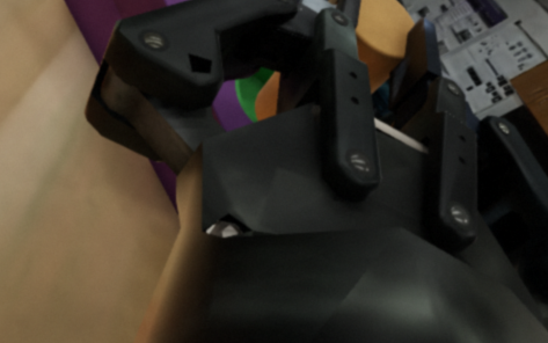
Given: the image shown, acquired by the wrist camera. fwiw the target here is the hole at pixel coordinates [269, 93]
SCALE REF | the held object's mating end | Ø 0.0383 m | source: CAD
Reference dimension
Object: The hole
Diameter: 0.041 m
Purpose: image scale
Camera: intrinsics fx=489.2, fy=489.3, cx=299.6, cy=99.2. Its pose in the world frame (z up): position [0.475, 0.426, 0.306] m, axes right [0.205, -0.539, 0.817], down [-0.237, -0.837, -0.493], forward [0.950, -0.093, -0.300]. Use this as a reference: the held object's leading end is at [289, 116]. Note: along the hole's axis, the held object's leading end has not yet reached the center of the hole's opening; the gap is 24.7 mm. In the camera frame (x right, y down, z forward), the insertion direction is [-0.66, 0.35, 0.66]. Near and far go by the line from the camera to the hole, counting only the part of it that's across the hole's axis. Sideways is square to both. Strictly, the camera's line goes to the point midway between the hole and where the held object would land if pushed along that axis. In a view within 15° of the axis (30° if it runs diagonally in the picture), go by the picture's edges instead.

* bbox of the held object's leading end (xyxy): [253, 84, 322, 151]
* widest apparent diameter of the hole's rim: 74 px
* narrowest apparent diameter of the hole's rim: 50 px
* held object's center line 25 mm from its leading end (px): [314, 88]
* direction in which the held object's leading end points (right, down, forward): [-0.48, 0.53, 0.70]
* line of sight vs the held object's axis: 43.2°
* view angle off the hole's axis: 46.0°
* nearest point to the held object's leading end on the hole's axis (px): [298, 76]
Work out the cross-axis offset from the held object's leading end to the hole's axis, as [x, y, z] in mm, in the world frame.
[20.5, 13.2, 9.1]
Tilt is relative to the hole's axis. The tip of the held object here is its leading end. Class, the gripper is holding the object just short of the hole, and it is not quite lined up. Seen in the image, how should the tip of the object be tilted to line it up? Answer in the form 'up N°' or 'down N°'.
up 14.3°
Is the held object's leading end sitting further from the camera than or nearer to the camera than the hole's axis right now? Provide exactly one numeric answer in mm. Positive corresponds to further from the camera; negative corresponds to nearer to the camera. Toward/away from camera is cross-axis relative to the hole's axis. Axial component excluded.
-21
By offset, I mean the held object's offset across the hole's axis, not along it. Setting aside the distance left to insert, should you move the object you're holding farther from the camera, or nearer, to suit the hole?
Farther
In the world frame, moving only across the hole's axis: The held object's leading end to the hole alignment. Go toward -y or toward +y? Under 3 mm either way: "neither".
+y
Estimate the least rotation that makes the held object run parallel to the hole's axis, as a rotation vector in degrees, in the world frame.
[13, 3, 6]
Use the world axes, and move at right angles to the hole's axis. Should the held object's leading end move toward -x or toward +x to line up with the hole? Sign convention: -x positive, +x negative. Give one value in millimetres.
-20
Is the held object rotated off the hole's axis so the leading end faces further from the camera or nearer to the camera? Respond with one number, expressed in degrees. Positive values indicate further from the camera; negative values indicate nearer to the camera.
4.9
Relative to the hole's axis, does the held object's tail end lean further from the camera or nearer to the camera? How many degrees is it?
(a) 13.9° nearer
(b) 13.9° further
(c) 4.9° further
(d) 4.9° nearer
d
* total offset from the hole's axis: 26 mm
